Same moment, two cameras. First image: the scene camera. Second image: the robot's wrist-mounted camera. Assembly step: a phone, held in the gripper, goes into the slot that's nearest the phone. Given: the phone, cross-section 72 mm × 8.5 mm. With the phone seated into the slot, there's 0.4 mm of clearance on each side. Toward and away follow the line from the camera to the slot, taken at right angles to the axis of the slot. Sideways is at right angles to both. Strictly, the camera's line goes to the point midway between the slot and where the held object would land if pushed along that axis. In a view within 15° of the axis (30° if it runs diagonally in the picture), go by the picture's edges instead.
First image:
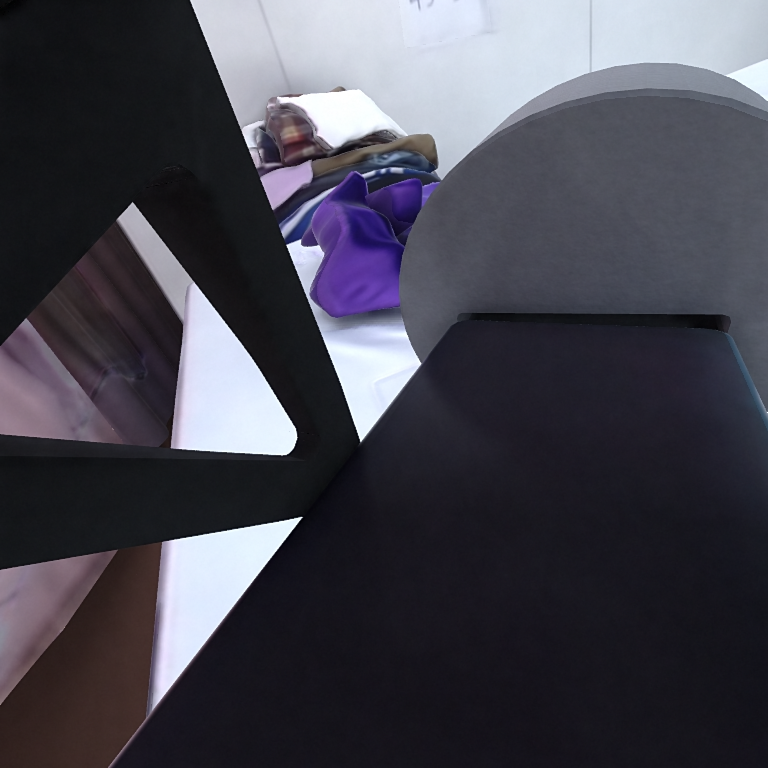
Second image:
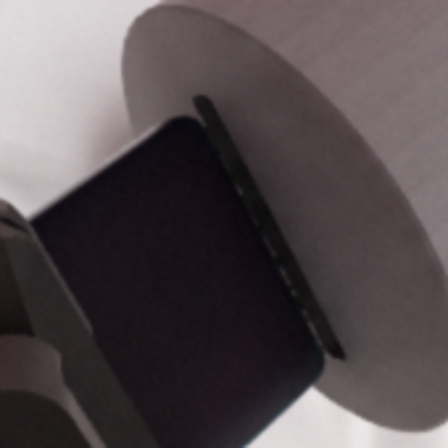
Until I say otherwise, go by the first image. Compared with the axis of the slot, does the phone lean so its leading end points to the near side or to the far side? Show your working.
Leading end at (571, 334)
50 mm back along its center line: (547, 439)
If it were straight, that would be at (545, 464)
The difference has a component of 22.2 px to the near side
At about 3.04 px/mm, that's 22.2 / 3.04 = 7.3 mm
Its back end leans asin(7.3 / 50) = 8° that way, so its leading end points to the far side
Answer: Far side
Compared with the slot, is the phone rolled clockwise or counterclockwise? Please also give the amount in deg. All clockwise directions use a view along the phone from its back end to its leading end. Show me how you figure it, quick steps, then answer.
Across its leading end, its midline runs from (460, 328) to (717, 341)
Matched to the slot, that would run from (461, 331) to (718, 338)
So it's rolled about 1° clockwise
Answer: Clockwise, 1°
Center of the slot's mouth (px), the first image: (572, 326)
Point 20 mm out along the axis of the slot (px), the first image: (564, 367)
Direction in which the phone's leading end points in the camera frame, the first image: [0.45, -0.53, 0.72]
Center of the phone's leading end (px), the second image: (259, 243)
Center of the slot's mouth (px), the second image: (273, 233)
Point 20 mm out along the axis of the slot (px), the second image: (204, 284)
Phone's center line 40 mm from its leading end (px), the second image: (128, 351)
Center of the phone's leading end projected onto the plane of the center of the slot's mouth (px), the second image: (272, 233)
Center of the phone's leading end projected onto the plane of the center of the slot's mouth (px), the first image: (572, 326)
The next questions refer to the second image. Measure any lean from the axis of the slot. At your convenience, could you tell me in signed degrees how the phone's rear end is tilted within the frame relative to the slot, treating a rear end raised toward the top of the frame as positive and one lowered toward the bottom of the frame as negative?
-3°
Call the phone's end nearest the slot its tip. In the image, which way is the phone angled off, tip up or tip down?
Tip up
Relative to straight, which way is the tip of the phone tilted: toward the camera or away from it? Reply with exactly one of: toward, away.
away
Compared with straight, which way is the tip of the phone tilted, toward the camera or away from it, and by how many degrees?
Away from the camera, 8°
